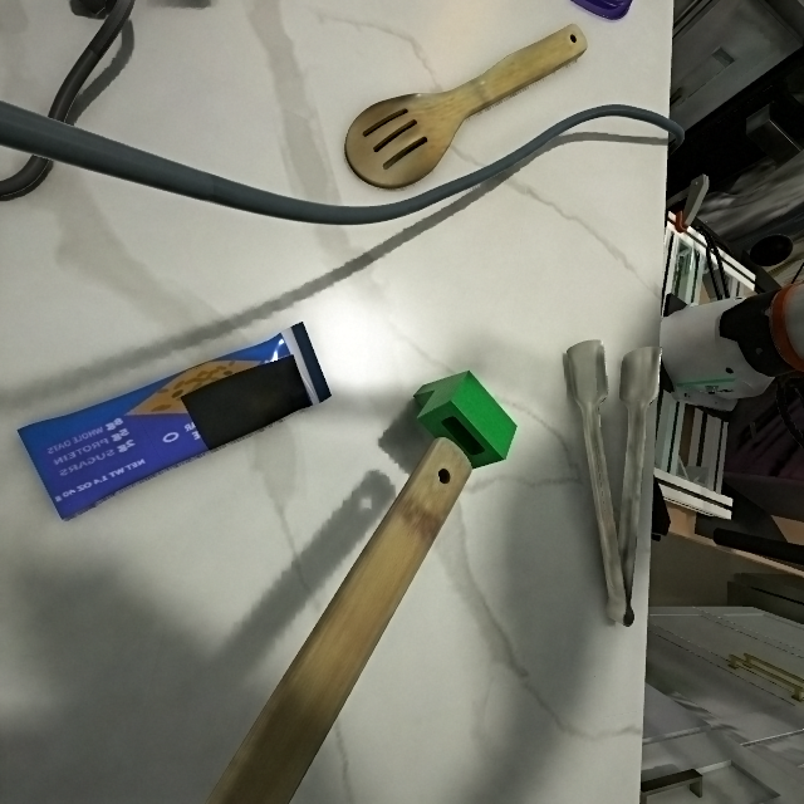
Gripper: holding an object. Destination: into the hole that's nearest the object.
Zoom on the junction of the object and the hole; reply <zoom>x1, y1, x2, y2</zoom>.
<zoom>310, 320, 590, 600</zoom>
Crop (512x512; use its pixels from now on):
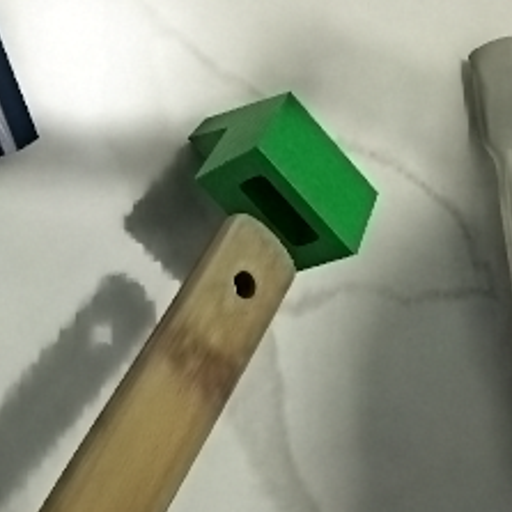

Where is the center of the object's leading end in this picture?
(264, 235)

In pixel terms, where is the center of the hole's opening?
(278, 211)

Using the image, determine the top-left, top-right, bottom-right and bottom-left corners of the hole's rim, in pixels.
(236, 185), (261, 173), (322, 239), (294, 248)

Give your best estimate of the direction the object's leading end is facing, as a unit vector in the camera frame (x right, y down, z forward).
[0.51, -0.63, 0.58]

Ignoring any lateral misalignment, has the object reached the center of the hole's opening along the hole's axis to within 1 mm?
no

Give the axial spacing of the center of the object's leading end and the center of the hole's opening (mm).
10.8 mm

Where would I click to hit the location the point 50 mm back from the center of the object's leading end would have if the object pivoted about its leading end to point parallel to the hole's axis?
(190, 383)

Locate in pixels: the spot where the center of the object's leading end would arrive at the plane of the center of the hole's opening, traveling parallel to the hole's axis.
(277, 209)

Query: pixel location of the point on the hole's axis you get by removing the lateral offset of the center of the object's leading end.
(266, 237)

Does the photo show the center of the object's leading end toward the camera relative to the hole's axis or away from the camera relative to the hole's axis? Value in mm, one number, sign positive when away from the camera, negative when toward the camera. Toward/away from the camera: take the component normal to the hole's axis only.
-0.6

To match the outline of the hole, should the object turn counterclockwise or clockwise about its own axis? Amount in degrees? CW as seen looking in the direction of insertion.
clockwise, 2 deg

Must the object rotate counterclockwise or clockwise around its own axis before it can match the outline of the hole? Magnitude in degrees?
clockwise, 2 deg

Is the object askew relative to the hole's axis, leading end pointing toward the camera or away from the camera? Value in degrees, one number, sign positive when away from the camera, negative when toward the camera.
-5

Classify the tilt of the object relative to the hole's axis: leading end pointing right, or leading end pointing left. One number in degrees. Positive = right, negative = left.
3
